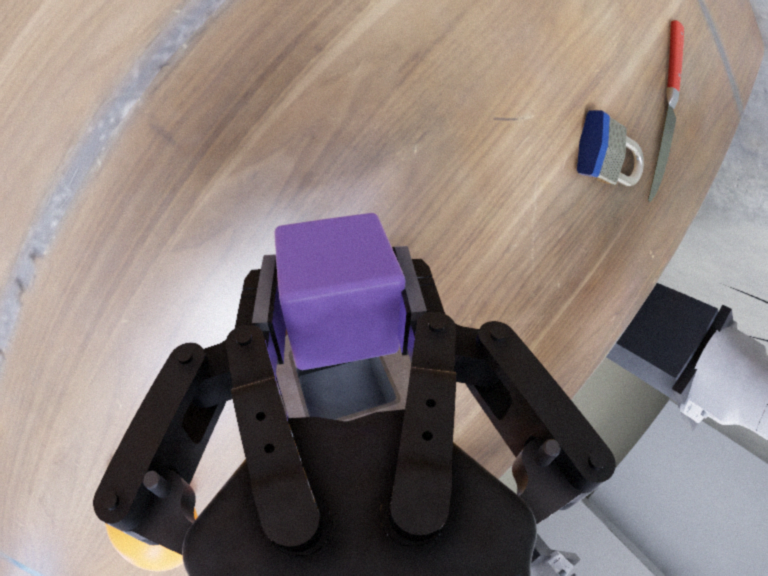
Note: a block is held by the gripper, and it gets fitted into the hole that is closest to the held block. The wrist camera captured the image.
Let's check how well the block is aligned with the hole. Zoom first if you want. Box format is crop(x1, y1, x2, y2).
crop(180, 230, 480, 530)
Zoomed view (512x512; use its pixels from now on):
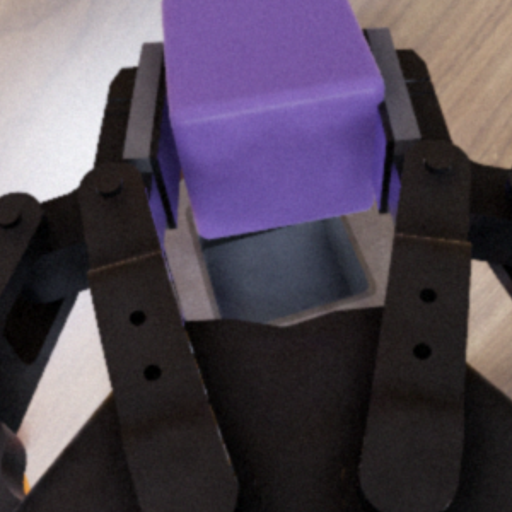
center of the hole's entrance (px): (276, 249)
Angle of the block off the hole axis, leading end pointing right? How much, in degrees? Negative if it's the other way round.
1
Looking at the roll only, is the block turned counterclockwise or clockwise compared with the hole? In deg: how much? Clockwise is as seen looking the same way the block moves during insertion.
clockwise, 6°
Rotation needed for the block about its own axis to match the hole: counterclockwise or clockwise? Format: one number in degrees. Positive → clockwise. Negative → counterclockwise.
-6
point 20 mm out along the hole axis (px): (273, 212)
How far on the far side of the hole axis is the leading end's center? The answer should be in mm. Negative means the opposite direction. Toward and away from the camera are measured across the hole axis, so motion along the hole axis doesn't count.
3.6
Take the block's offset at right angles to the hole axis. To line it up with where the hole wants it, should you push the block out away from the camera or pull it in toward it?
Pull in
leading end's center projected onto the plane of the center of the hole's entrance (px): (278, 238)
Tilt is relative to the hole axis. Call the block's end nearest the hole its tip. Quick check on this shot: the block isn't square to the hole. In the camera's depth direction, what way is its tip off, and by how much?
Toward the camera, 3°
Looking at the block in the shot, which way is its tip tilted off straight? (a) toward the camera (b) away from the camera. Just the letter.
a
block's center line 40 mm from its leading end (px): (263, 36)
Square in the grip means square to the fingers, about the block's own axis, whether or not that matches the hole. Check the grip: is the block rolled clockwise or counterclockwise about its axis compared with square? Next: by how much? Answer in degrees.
counterclockwise, 7°
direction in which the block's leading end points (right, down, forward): [-0.03, 0.71, 0.70]
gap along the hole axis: 37.0 mm
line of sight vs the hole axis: 30°
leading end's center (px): (272, 162)
